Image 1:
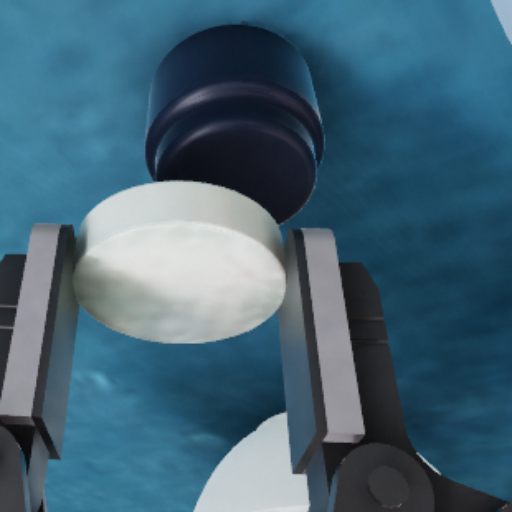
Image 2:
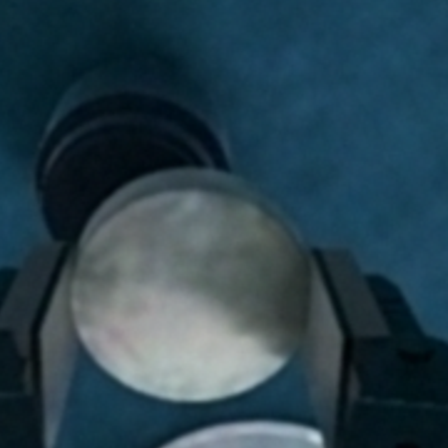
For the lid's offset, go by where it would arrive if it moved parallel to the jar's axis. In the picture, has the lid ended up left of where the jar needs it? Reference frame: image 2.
No
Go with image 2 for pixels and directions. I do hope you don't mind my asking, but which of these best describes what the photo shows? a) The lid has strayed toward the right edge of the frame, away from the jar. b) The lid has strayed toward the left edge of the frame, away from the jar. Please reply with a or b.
a
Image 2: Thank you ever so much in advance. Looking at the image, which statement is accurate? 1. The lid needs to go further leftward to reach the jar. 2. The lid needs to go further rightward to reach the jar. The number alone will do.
1
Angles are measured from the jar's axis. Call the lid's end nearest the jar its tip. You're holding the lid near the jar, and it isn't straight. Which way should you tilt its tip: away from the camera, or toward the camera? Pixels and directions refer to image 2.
toward
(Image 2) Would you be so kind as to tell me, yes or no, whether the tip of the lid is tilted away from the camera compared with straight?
Yes
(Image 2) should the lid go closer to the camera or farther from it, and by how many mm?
closer to the camera, 1.1 mm
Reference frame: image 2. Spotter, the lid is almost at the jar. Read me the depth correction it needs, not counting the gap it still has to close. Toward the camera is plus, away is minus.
+1.1 mm
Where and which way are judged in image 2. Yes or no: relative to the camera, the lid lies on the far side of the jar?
Yes
